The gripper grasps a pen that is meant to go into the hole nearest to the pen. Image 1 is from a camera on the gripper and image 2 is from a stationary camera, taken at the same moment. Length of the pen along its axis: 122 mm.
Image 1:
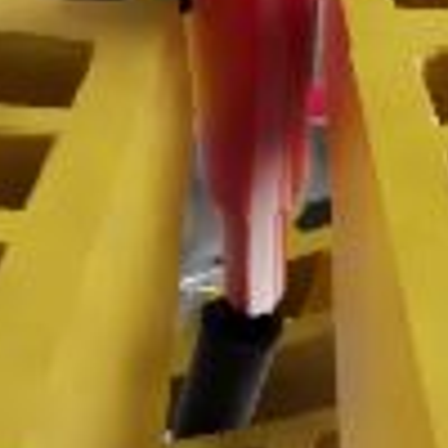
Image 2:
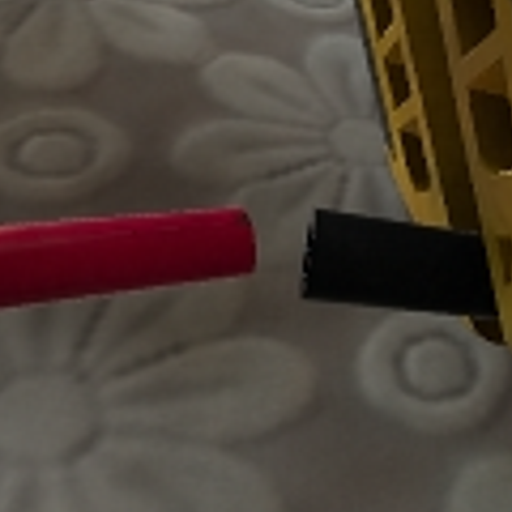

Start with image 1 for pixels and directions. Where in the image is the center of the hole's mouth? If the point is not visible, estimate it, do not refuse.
(242, 321)
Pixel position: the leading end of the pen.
(254, 287)
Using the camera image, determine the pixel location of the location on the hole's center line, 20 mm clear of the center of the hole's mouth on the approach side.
(272, 224)
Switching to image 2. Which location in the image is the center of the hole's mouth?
(307, 253)
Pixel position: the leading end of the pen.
(244, 241)
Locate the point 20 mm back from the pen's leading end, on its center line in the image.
(25, 265)
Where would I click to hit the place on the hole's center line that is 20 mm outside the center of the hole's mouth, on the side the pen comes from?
(107, 228)
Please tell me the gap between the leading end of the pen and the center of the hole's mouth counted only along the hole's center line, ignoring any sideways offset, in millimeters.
6.7 mm
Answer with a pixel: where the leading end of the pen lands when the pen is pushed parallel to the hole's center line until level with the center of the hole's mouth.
(307, 250)
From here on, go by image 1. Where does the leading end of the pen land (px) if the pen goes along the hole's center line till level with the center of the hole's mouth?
(245, 317)
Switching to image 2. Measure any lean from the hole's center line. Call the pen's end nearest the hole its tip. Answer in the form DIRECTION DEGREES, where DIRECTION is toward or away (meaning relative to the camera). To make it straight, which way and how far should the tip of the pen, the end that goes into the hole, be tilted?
toward 17
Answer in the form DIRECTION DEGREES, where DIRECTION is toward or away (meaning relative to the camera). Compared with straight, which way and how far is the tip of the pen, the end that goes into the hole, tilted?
away 17
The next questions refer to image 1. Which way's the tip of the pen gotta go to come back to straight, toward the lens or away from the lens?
Toward
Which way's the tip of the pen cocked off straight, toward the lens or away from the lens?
Away
